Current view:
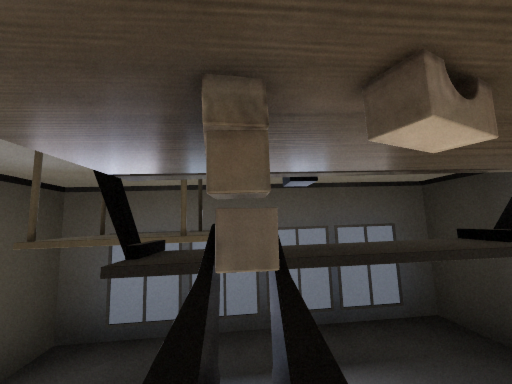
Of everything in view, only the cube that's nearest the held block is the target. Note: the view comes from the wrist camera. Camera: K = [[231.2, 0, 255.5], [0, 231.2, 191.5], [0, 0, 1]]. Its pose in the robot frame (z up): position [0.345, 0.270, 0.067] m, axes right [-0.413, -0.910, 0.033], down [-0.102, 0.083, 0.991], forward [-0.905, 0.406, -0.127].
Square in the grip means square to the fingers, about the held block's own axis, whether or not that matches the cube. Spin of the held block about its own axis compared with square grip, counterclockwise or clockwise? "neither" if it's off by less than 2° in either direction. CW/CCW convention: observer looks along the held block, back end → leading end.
Clockwise

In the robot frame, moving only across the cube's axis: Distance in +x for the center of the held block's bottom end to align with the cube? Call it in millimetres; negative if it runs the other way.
4.7

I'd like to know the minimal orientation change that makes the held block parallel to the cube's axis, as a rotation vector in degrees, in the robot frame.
[1, -1, 0]

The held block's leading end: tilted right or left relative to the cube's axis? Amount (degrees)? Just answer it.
Right, 1°

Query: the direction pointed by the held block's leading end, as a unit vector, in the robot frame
[-0.01, -0.02, -1.00]

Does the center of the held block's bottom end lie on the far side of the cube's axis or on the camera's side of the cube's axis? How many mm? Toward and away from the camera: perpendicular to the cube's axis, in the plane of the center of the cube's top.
Can't tell exactly from this view: probably between 4.0 mm to the camera's side and 15.0 mm to the far side. I'd look again from closer, or from another side.

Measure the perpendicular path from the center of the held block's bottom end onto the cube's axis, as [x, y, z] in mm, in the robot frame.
[4.7, 0.0, 0.0]

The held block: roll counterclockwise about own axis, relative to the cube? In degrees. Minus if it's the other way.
-5
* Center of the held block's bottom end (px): (244, 209)
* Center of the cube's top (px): (239, 196)
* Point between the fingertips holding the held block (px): (245, 227)
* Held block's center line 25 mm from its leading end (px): (244, 258)
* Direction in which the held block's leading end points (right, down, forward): [-0.01, -0.99, 0.13]
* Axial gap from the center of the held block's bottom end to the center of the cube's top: 6.4 mm
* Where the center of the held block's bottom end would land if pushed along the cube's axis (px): (243, 197)
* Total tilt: 1°
